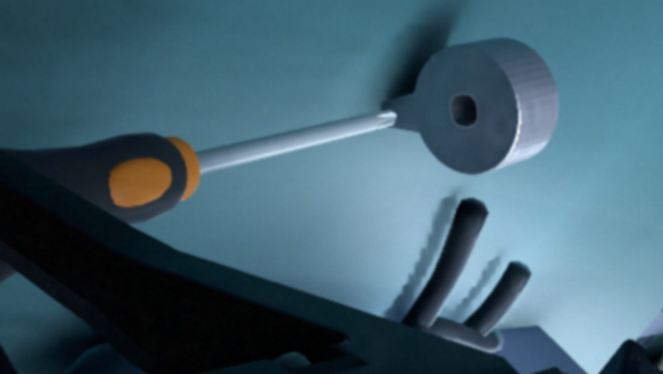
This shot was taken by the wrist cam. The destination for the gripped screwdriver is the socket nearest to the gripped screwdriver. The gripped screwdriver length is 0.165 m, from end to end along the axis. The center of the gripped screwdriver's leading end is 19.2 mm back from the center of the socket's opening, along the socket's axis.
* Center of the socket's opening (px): (464, 110)
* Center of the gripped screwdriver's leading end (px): (394, 116)
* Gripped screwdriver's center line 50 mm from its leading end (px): (273, 144)
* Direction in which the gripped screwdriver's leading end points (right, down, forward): [0.47, -0.10, 0.88]
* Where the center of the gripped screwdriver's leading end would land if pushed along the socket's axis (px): (442, 104)
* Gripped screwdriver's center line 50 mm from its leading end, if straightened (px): (239, 154)
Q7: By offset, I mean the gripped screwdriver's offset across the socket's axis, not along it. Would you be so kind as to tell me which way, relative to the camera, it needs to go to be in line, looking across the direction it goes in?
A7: Toward the camera
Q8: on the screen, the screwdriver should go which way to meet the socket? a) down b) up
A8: a
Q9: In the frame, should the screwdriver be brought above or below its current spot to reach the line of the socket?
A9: Below
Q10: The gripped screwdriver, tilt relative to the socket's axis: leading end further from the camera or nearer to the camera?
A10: Further
